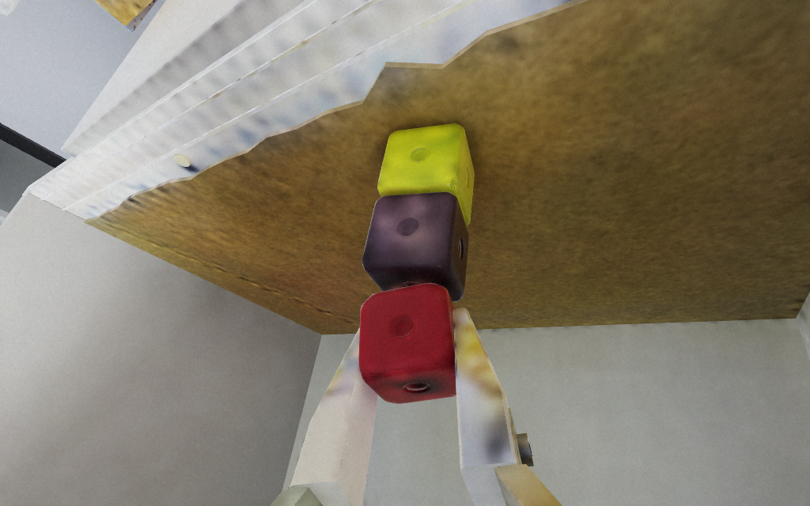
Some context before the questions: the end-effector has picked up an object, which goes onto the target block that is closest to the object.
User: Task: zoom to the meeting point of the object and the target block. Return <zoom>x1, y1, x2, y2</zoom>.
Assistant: <zoom>310, 190, 530, 410</zoom>
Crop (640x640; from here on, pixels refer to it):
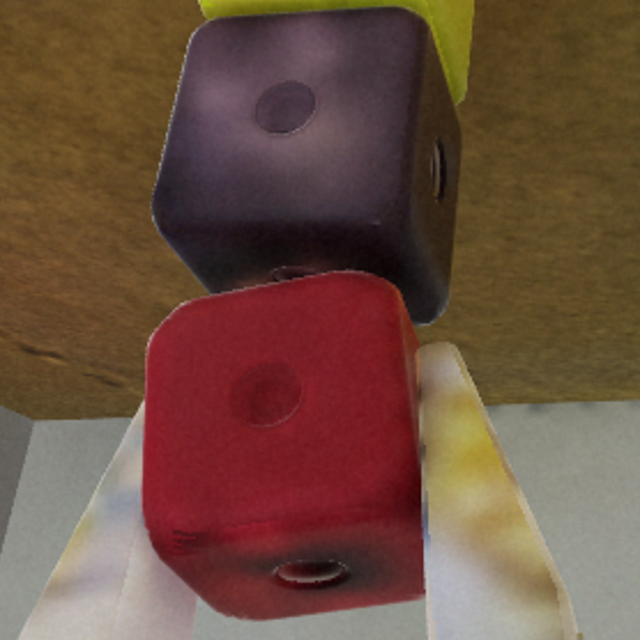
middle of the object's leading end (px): (297, 339)
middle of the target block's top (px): (303, 284)
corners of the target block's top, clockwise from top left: (148, 231), (395, 227), (444, 331), (231, 328)
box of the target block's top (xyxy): [148, 227, 444, 331]
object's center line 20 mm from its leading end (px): (304, 474)
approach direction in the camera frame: [0.14, -0.87, 0.47]
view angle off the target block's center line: 67°
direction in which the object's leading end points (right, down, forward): [-0.04, -0.78, 0.63]
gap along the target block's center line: 8 mm
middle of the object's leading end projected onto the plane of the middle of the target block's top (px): (303, 289)
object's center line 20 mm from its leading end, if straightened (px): (277, 482)
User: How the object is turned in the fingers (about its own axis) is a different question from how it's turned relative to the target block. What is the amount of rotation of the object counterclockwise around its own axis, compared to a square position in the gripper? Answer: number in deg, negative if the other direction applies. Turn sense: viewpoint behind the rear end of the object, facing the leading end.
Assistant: -1
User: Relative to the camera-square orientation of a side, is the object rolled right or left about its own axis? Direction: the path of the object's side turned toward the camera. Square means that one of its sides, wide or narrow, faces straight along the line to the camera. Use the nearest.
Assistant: left
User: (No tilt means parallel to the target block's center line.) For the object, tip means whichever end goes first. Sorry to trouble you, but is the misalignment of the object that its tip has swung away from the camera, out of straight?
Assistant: Yes
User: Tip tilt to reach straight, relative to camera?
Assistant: 11° toward the camera.
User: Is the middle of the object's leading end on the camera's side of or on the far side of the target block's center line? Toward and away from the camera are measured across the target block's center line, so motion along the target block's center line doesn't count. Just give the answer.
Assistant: far side
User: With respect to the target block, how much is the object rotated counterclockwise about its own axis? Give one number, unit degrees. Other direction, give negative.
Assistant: -1
